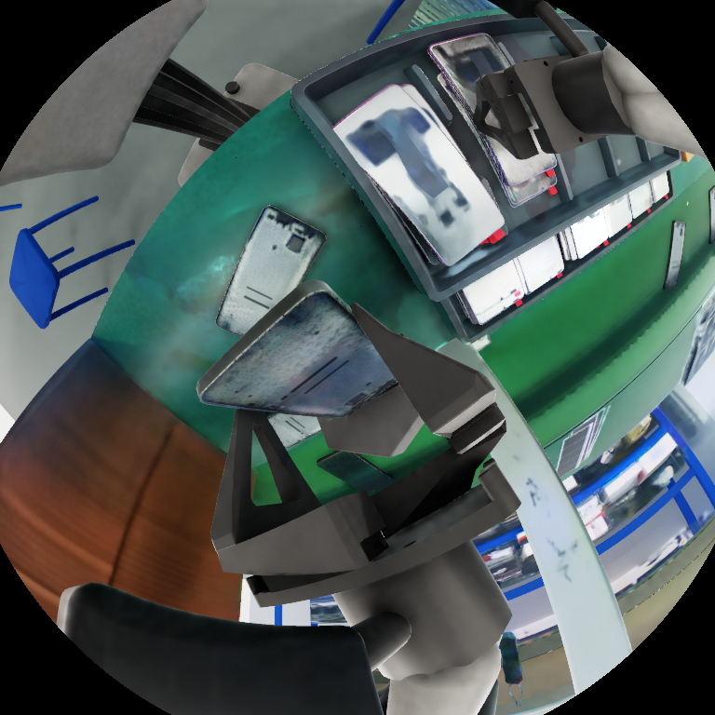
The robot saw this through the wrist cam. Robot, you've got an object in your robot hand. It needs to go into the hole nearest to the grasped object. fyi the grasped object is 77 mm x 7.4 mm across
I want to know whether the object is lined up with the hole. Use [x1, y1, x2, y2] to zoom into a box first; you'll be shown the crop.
[200, 180, 560, 540]
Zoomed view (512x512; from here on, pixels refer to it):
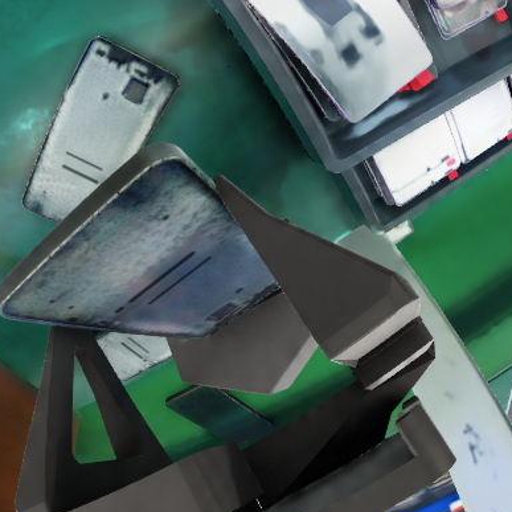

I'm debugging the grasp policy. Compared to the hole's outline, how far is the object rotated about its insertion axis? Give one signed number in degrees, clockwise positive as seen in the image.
-8.3°

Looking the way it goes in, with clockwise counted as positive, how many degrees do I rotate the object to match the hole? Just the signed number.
+8.3

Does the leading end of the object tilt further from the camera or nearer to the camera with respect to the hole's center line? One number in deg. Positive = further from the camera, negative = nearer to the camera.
1.2

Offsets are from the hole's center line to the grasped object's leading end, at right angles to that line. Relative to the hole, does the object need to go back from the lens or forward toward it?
Back from the lens, 15.7 mm.

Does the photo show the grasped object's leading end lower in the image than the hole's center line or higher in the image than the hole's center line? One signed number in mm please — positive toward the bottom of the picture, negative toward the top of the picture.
-6.8

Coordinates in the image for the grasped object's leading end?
[248, 302]

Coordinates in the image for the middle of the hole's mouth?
[231, 308]

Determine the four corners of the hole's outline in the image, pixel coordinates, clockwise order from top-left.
[179, 325], [280, 272], [288, 288], [185, 341]

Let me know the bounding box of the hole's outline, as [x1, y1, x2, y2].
[179, 272, 288, 341]

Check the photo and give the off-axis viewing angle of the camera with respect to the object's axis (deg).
19.3 degrees

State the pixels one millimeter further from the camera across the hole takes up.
1.4

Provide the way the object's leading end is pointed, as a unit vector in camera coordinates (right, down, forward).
[0.37, 0.23, 0.90]

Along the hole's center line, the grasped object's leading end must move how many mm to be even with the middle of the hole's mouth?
13.6 mm

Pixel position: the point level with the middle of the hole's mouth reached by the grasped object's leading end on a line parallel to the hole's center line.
[255, 305]
